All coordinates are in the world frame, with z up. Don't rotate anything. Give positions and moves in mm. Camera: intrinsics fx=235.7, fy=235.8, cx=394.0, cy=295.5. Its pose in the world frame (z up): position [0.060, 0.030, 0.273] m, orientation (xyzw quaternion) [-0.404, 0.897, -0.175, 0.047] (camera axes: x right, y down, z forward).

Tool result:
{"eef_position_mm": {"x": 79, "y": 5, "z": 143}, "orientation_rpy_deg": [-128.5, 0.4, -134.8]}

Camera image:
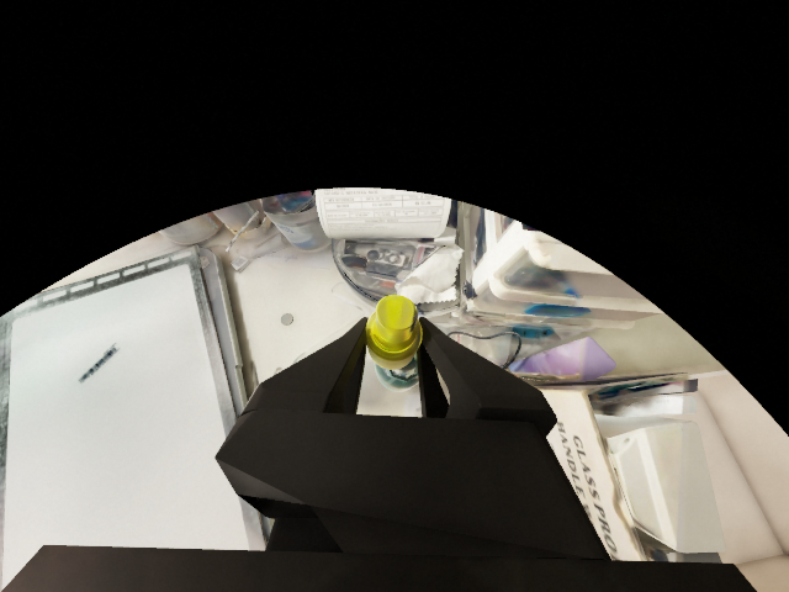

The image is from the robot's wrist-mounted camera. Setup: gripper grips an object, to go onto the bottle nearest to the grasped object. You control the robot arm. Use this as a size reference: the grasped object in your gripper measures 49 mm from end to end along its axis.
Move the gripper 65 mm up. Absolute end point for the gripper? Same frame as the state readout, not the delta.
{"x": 79, "y": 5, "z": 208}
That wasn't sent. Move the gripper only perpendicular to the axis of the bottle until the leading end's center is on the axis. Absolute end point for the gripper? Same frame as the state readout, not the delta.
{"x": 67, "y": 4, "z": 143}
